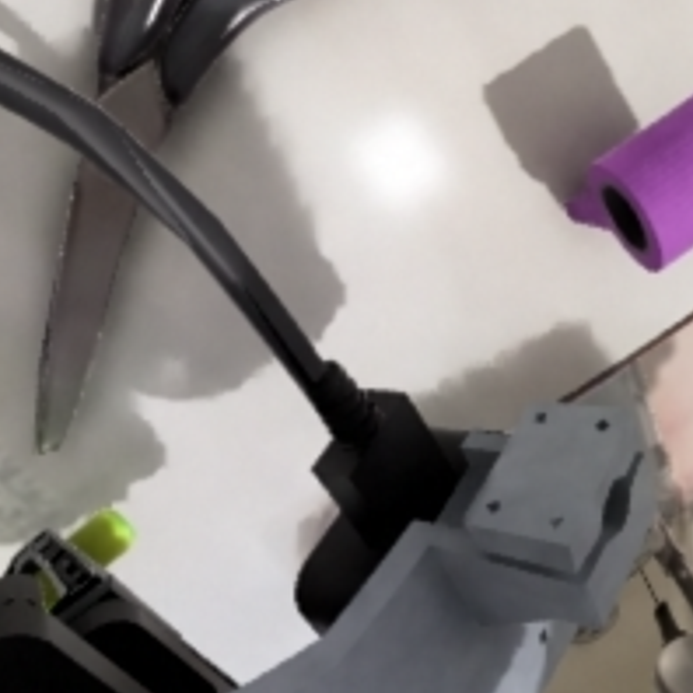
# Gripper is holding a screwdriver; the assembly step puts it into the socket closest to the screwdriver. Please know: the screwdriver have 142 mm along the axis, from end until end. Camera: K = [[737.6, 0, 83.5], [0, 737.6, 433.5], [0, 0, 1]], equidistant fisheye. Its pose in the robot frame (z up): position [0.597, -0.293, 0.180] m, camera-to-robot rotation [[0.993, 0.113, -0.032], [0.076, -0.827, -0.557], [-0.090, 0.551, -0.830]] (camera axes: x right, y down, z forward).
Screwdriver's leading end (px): (126,520)
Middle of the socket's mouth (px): (624,218)
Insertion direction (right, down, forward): [0.76, -0.50, -0.42]
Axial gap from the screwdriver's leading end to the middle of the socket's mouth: 141 mm
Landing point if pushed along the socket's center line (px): (614,213)

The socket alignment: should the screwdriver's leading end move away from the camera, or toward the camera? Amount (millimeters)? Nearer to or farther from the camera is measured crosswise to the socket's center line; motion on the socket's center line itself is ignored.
Hard to tell from this view: somewhere between 8 mm toward and 3 mm away. I'd look again from closer, or from another side.

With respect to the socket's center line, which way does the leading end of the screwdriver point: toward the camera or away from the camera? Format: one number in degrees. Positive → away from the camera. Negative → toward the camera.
11

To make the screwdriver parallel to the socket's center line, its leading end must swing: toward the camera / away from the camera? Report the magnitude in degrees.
Toward, 11 degrees

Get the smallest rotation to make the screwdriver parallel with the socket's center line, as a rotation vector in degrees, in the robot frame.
[10, -10, -2]

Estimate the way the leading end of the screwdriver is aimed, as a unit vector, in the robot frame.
[0.66, 0.71, -0.24]

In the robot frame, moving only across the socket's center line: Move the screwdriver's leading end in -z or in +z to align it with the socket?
+z

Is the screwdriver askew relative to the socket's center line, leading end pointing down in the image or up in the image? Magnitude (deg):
Up, 9 degrees

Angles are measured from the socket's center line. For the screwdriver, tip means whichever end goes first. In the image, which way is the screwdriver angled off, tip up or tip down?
Tip up

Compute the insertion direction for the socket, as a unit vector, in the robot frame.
[0.71, 0.71, 0.00]
